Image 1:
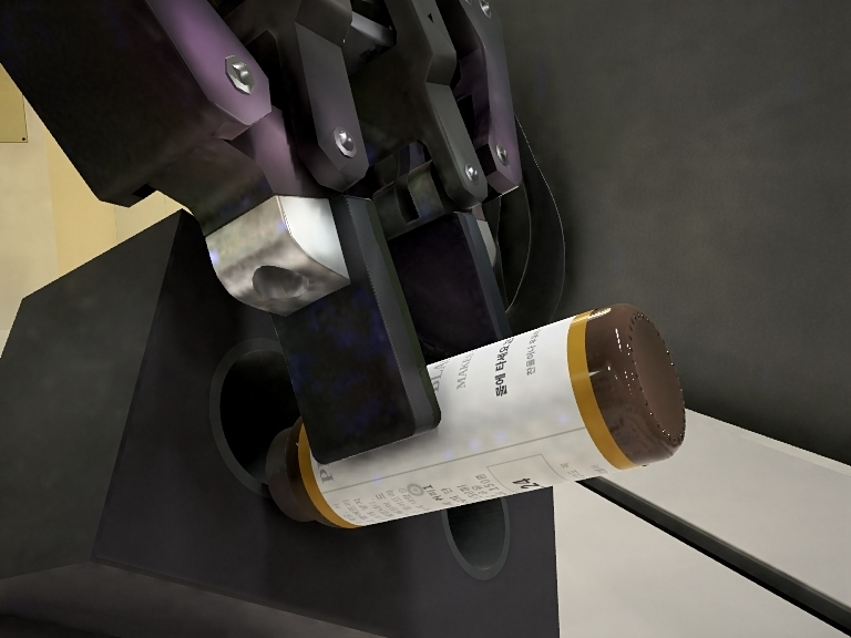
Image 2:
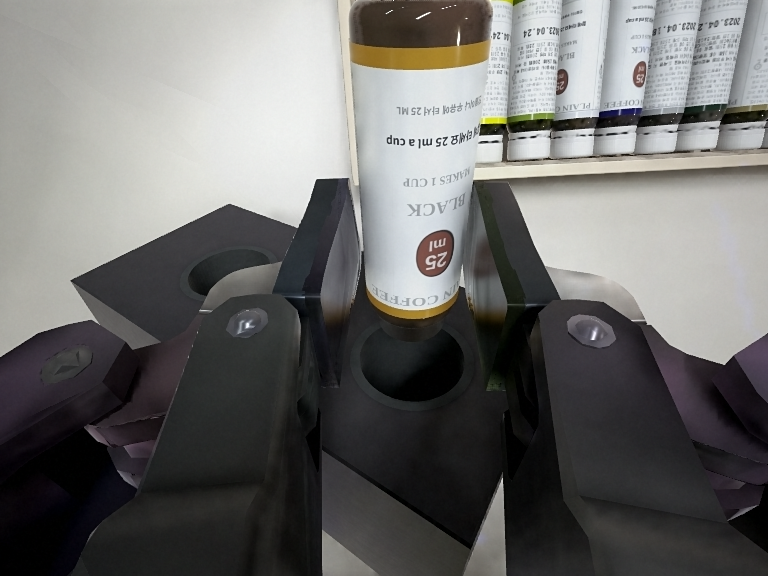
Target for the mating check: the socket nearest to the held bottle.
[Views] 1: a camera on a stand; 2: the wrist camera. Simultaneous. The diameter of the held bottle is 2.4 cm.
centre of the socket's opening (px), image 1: (275, 416)
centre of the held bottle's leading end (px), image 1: (300, 473)
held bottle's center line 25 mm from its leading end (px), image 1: (402, 445)
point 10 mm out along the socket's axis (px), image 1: (312, 405)
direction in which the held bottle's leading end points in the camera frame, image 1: [-0.80, 0.30, 0.52]
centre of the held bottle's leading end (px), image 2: (411, 317)
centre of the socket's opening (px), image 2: (411, 356)
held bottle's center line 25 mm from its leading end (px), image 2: (413, 242)
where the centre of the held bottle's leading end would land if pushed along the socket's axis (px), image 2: (410, 324)
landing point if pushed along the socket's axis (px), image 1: (290, 476)
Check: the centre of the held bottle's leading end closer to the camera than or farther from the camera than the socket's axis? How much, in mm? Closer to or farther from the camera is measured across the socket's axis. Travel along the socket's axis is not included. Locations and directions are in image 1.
0.1 mm farther
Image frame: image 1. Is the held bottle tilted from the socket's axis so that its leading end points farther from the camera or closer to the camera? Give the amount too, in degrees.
1 degree closer
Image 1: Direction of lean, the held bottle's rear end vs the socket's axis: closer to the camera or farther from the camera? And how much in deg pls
1 degree farther
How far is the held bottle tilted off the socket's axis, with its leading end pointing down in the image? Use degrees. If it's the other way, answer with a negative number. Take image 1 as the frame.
1
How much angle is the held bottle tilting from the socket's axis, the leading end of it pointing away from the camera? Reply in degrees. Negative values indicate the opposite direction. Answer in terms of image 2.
1
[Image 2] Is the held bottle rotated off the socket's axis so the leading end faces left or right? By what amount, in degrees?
1 degree right
